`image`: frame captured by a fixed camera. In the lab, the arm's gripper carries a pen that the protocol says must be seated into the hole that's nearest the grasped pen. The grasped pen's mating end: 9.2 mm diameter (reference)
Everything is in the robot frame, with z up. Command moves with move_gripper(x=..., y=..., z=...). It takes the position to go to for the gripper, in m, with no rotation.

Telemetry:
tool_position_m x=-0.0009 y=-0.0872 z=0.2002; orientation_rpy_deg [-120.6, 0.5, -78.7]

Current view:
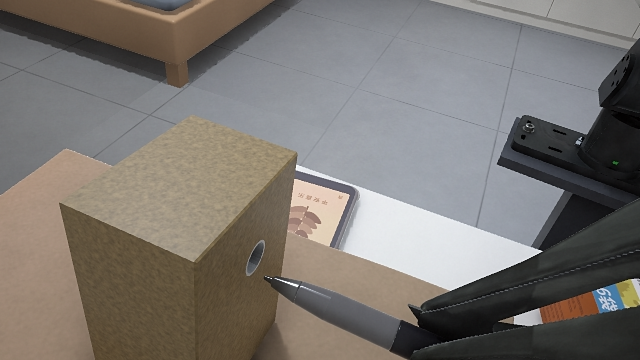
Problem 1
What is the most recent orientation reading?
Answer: [-120.6, 0.5, -78.7]
